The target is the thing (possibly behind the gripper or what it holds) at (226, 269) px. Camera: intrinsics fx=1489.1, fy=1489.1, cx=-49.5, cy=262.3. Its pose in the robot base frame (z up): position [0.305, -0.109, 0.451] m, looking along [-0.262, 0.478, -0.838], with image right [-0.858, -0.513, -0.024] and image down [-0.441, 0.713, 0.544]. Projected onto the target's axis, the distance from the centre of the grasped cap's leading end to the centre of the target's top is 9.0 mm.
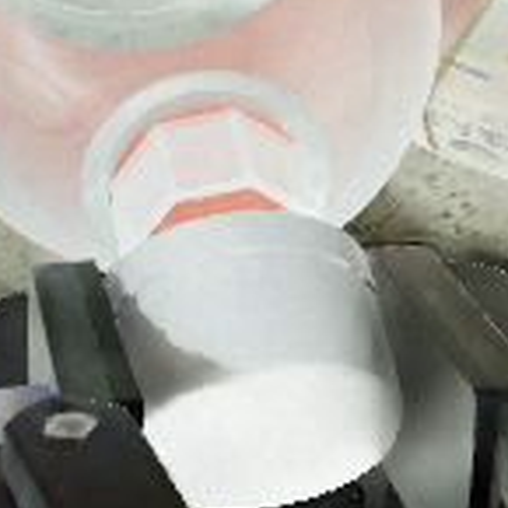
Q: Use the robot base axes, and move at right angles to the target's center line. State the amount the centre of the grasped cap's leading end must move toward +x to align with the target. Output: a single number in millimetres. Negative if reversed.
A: -2.3
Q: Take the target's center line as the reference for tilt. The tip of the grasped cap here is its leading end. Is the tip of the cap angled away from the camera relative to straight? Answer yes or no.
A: no
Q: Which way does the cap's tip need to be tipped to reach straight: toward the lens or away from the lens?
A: Away from the lens, by 21°.
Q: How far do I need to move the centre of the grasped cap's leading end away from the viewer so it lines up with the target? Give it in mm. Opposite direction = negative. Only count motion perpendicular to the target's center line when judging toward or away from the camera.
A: 2.9
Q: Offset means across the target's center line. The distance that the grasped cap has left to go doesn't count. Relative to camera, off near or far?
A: Near
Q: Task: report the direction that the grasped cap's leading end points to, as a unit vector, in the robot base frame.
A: [0.25, -0.25, -0.94]
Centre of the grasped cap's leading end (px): x=229, y=293
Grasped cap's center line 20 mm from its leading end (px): x=262, y=446
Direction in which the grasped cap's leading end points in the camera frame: [-0.06, -0.80, 0.60]
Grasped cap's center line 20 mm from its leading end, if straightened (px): x=254, y=403
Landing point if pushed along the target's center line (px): x=218, y=250
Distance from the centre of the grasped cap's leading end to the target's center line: 2.9 mm
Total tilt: 21°
